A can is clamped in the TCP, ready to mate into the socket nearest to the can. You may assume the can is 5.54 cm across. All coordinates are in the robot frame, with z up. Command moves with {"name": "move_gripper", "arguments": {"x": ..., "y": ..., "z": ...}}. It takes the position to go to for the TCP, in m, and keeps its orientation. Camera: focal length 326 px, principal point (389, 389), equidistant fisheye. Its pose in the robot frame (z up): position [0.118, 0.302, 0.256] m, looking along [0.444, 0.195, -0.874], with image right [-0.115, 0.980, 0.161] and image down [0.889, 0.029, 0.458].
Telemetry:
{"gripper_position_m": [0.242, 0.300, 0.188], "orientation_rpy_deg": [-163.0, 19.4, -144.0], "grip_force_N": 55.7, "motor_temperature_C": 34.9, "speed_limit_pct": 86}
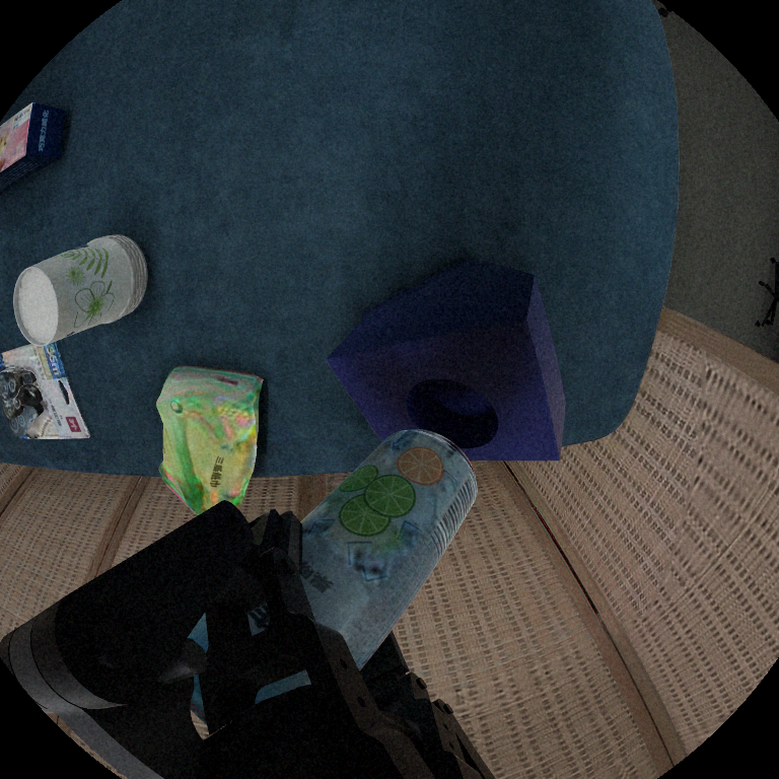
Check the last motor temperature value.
34.9 C

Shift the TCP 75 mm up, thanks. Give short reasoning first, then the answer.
Now at [0.242, 0.300, 0.188]
Move by [0.000, 0.000, 0.075]
x: 0.242 + 0.000 = 0.242
y: 0.300 + 0.000 = 0.300
z: 0.188 + 0.075 = 0.263
Final answer: {"name": "move_gripper", "arguments": {"x": 0.242, "y": 0.300, "z": 0.263}}
